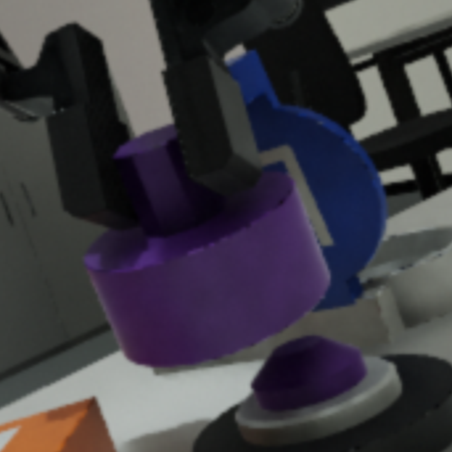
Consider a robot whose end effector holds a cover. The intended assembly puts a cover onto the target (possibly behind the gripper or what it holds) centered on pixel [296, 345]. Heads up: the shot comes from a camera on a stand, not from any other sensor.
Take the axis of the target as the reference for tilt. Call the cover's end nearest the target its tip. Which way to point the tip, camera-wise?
Toward the camera.

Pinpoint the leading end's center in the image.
[224, 311]

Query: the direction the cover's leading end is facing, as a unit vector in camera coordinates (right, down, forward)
[0.39, 0.90, 0.21]

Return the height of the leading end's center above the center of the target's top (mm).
11

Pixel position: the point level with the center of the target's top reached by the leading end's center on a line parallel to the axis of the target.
[245, 367]

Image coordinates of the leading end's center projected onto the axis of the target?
[275, 289]
